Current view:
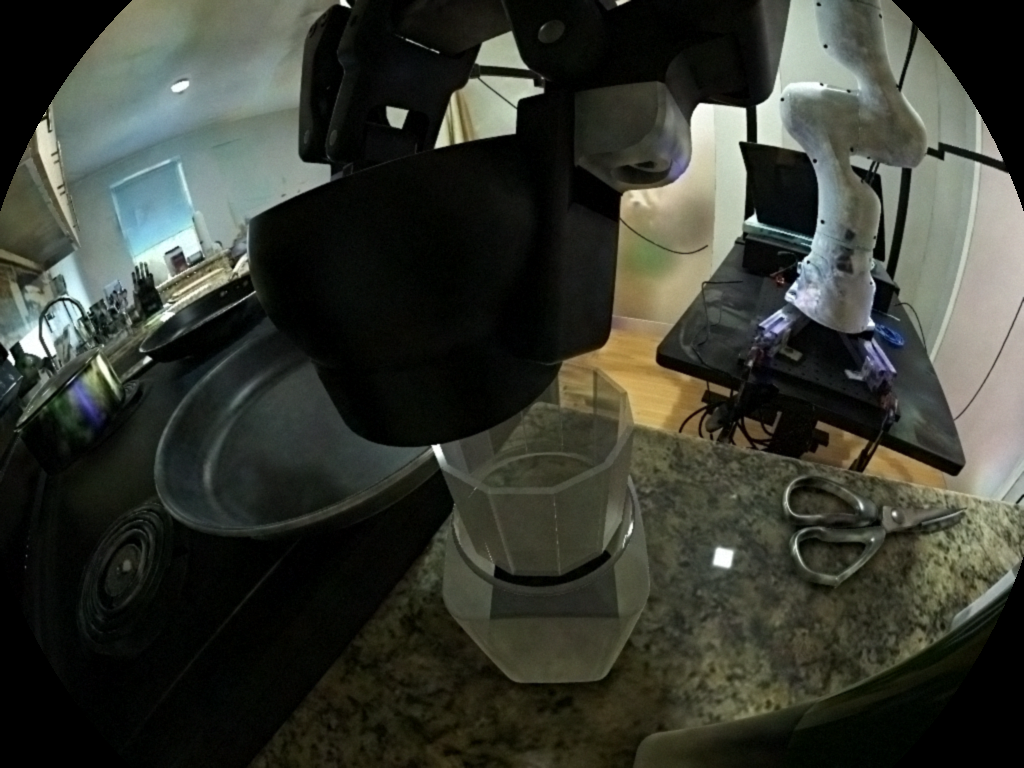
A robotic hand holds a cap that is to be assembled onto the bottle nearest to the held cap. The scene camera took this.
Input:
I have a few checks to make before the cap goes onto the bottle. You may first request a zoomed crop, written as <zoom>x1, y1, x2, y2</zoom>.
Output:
<zoom>170, 140, 670, 640</zoom>
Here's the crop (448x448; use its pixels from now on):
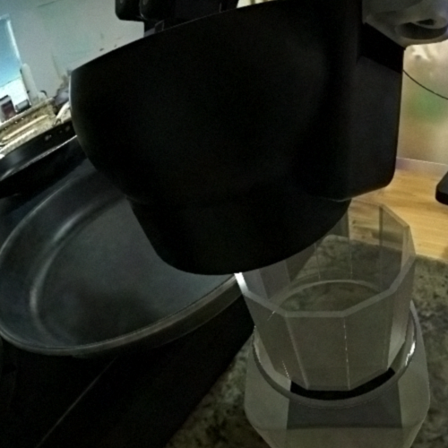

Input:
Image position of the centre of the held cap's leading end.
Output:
(248, 198)

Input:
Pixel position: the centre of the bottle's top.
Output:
(321, 243)

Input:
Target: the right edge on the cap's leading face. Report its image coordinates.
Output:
(349, 172)

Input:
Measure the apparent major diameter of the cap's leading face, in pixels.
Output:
209 px

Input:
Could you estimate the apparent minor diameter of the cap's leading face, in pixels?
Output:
113 px

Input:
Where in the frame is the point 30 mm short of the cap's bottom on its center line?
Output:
(207, 68)

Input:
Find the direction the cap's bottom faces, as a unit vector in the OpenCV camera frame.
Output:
[0.18, 0.78, 0.59]

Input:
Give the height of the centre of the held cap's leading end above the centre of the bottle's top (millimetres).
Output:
10.2 mm

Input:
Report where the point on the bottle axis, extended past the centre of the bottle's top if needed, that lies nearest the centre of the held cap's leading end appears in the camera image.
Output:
(316, 205)

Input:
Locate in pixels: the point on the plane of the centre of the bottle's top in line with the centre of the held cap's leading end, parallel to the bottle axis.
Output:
(257, 233)

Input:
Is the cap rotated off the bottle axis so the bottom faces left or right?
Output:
Right

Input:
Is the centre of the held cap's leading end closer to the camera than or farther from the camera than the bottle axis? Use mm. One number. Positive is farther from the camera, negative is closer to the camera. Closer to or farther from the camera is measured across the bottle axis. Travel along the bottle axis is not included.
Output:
8.5

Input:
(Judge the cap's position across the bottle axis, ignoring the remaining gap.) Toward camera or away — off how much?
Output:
8.5 mm away from the camera.

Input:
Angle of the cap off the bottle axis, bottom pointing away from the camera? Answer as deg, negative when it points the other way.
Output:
1
